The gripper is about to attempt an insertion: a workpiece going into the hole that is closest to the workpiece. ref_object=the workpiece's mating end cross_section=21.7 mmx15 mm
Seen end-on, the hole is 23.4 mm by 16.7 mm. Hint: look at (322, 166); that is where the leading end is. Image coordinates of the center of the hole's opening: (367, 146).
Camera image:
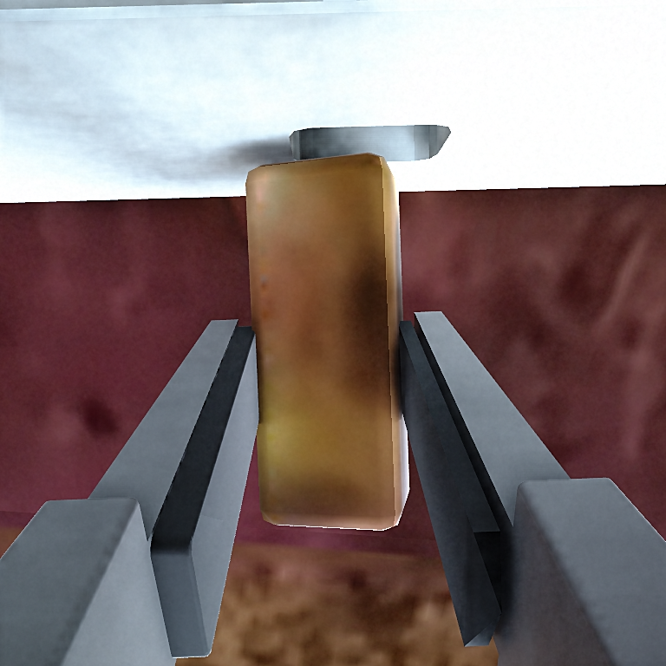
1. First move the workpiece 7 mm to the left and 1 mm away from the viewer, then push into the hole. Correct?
No. That move goes the wrong way. Roll the workpiece 14 degrees clockwise, as seen from its back end. Move the workpiece 7 mm to the right and 1 mm away from the viewer. Then slide it straight in.
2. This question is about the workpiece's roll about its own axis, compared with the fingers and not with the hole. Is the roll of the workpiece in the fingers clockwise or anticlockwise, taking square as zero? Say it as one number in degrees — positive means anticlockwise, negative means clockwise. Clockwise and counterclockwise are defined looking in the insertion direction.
14
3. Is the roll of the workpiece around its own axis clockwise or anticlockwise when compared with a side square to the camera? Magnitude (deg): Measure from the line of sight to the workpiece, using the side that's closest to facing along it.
Anticlockwise, 14 degrees
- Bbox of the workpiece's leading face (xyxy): [242, 145, 395, 183]
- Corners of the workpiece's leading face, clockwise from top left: (242, 161), (382, 145), (395, 171), (274, 183)
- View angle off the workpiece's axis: 74 degrees
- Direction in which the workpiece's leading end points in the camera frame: [-0.04, -1.00, -0.03]
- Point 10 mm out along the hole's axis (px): (369, 211)
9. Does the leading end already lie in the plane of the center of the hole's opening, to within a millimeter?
No
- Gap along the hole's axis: 3 mm
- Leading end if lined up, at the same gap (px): (368, 166)
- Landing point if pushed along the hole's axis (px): (322, 146)
